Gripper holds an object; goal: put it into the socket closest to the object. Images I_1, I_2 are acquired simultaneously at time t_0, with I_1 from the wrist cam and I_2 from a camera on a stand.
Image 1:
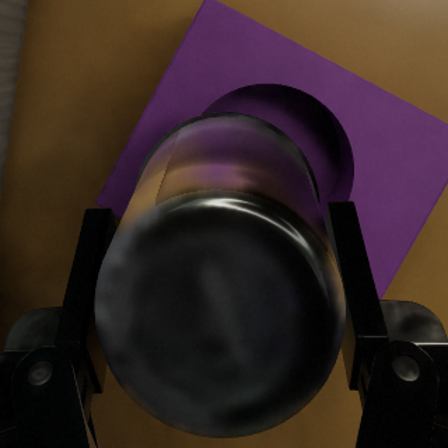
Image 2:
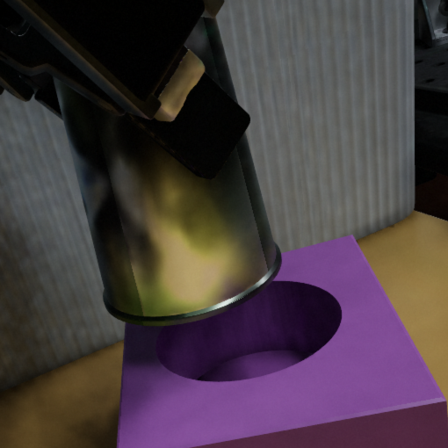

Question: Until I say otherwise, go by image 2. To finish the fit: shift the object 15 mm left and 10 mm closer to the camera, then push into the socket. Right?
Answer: Not yet. That move goes the wrong way. Move the object 15 mm right and 10 mm closer to the camera. Then push it straight in.
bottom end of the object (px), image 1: (225, 204)
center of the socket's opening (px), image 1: (267, 168)
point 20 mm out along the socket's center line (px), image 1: (269, 179)
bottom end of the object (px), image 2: (189, 276)
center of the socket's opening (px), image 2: (243, 327)
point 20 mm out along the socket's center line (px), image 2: (232, 281)
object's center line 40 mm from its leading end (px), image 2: (164, 177)
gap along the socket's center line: 22 mm
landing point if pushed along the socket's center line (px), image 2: (202, 324)
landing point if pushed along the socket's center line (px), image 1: (227, 189)
